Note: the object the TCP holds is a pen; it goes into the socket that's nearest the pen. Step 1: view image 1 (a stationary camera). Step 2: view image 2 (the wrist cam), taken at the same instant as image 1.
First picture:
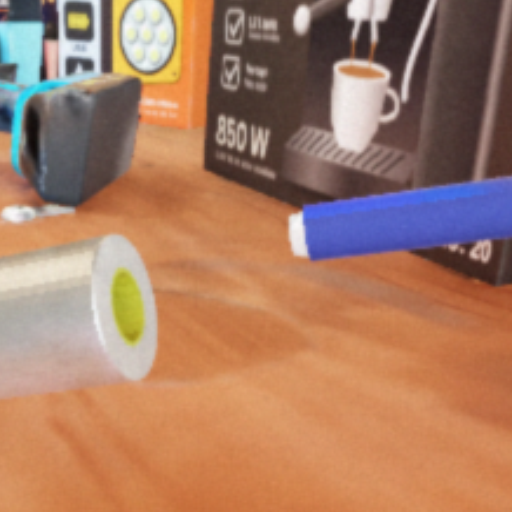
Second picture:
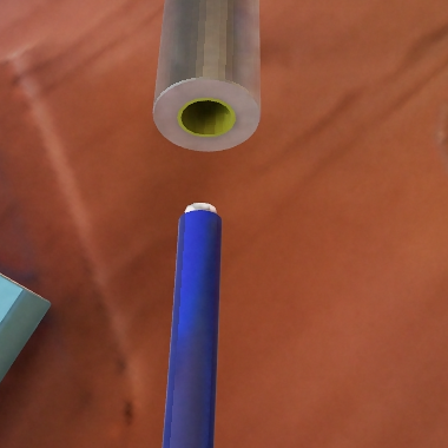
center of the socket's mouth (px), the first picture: (128, 306)
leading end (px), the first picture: (292, 235)
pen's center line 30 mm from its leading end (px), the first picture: (483, 211)
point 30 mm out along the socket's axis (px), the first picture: (285, 280)
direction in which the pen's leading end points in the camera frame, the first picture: [-0.93, 0.11, 0.34]
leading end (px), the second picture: (201, 210)
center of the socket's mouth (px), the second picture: (206, 118)
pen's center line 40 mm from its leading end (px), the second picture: (189, 395)
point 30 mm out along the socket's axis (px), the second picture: (201, 216)
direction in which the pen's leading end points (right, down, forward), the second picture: [0.08, -0.89, 0.45]
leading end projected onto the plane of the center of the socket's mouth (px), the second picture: (206, 97)
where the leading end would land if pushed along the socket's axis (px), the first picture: (116, 269)
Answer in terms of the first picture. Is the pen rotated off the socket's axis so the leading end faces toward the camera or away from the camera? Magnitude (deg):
0°
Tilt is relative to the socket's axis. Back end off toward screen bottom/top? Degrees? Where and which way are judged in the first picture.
Toward screen bottom, 3°
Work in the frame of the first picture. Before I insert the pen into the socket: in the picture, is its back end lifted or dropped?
Dropped
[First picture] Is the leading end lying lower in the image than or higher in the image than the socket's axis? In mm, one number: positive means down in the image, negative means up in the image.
-7.3
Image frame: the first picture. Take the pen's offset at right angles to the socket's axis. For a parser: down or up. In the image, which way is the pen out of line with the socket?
up
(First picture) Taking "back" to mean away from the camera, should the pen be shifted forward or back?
back
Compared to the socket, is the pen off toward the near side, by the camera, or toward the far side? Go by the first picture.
Toward the near side, 2.5 mm.
